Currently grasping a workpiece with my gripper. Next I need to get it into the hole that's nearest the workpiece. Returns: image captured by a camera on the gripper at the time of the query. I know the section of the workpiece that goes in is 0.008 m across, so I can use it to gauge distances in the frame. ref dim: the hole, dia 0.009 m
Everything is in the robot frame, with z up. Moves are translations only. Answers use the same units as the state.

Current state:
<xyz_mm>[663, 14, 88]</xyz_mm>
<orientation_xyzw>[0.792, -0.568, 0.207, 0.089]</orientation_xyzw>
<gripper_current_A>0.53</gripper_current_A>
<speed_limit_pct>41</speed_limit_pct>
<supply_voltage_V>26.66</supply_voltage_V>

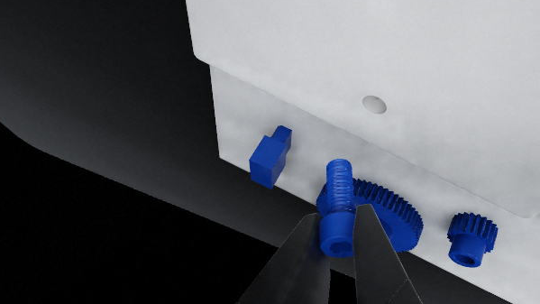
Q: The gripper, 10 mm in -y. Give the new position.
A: [663, 4, 88]
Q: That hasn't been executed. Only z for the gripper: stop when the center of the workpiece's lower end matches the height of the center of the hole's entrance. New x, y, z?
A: [663, 14, 56]
